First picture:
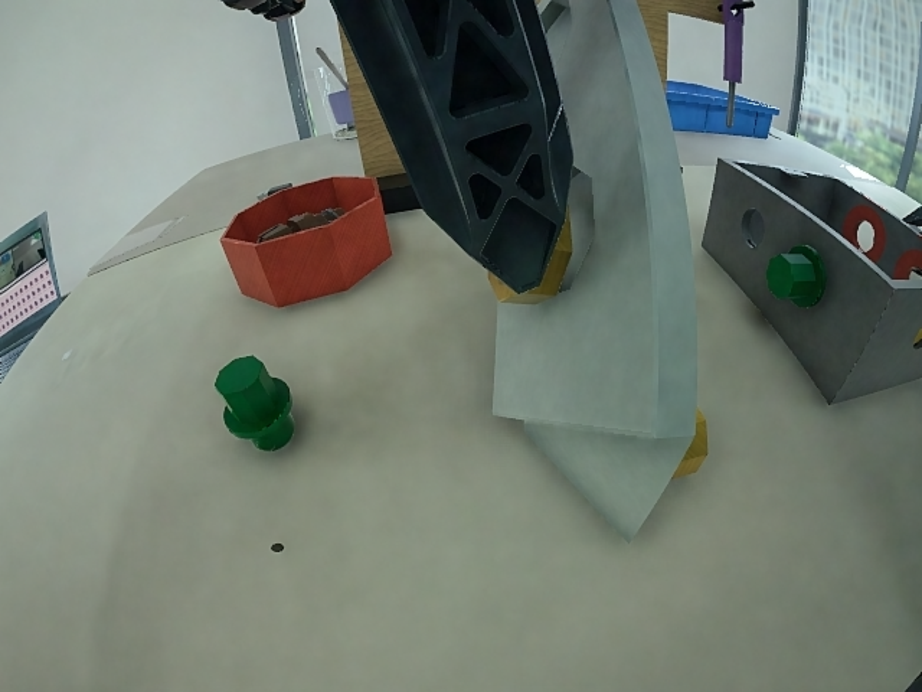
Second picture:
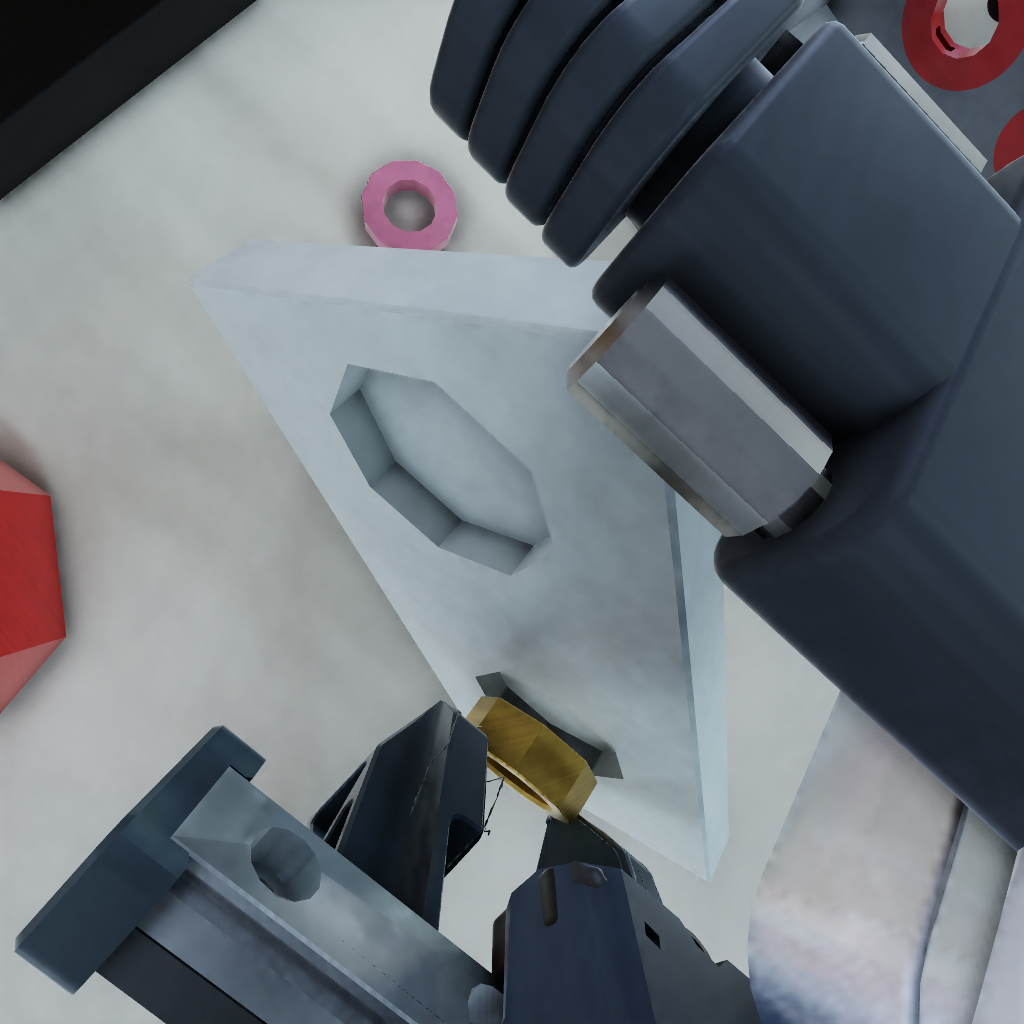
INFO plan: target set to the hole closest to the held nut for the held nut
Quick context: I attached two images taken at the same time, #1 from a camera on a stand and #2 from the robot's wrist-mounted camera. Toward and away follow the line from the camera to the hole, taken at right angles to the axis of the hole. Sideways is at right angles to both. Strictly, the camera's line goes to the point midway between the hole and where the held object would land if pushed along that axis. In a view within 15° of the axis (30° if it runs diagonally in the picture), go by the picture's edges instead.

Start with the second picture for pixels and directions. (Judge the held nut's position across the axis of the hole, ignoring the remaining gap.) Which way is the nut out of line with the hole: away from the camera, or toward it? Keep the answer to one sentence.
It is out of line away from the camera.
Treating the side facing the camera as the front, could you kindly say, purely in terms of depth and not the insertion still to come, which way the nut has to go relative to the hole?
Toward the front
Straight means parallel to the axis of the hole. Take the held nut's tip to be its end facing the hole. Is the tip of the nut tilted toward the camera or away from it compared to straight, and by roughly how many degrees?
Toward the camera, 5°
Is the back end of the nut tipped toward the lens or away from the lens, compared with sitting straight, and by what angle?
Away from the lens, 5°
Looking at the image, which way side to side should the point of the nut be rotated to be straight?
Left
